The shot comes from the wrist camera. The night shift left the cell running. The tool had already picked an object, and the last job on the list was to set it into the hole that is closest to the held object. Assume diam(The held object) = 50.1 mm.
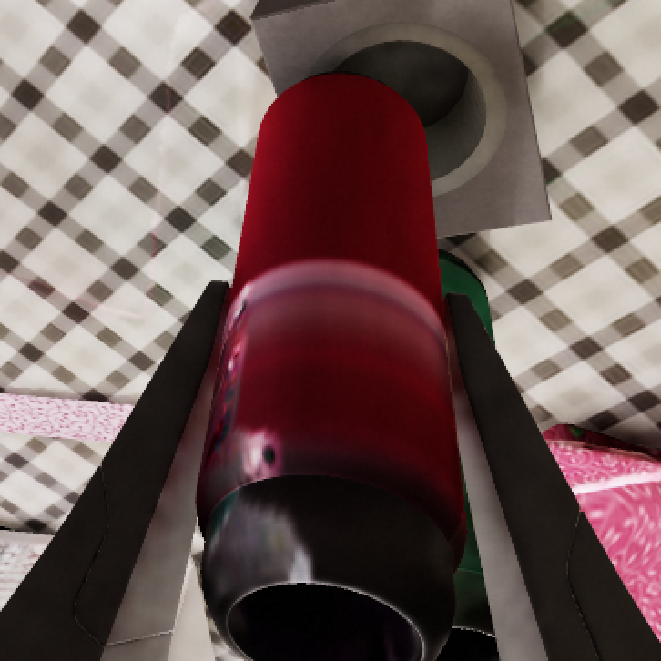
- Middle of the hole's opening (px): [400, 117]
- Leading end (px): [341, 133]
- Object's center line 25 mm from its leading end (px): [339, 185]
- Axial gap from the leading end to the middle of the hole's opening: 4.0 mm
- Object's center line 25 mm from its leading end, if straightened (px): [339, 184]
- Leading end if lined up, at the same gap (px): [401, 123]
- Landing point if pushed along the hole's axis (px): [341, 126]

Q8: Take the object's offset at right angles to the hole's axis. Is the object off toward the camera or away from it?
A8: away

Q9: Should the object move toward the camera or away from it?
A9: toward

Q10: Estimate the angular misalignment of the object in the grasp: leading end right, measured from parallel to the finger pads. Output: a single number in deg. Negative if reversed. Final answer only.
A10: 0
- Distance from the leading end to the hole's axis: 18.6 mm
